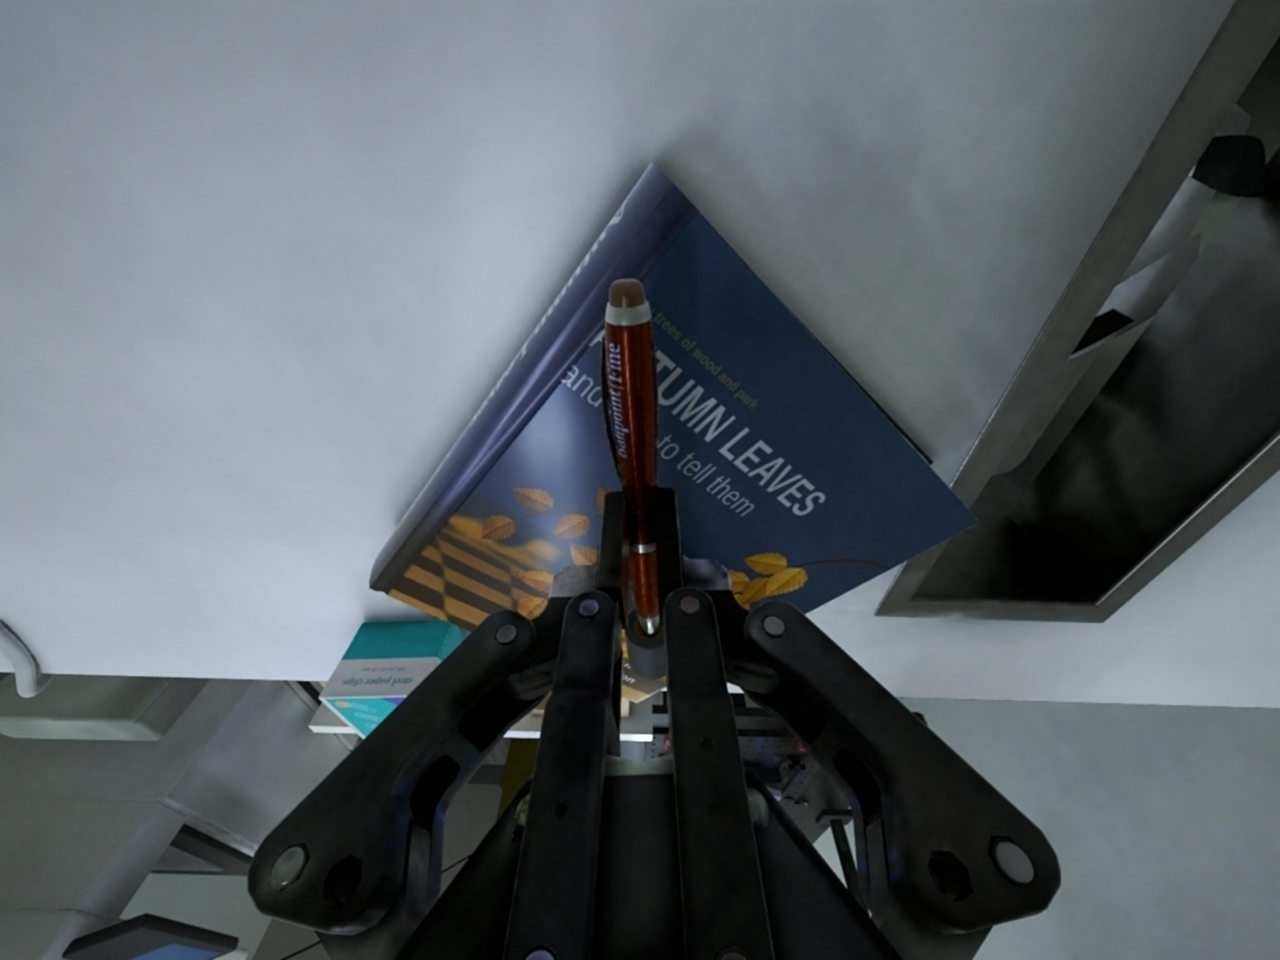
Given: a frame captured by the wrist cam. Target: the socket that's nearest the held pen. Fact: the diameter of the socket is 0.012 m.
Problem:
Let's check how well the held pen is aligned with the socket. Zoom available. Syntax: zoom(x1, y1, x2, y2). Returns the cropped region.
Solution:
zoom(590, 560, 720, 690)
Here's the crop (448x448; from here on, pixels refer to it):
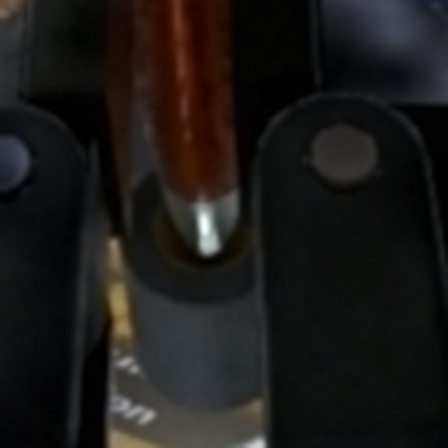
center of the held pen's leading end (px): (207, 241)
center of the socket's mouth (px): (205, 225)
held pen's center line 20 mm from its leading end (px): (199, 138)
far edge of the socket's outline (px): (201, 184)
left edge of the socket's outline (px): (156, 229)
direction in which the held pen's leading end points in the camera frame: [0.06, 0.79, 0.61]
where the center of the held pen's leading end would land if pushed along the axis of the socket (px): (208, 255)
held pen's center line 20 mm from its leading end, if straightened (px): (199, 138)
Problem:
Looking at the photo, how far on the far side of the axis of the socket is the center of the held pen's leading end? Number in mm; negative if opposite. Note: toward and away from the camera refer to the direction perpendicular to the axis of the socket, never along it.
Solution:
-4
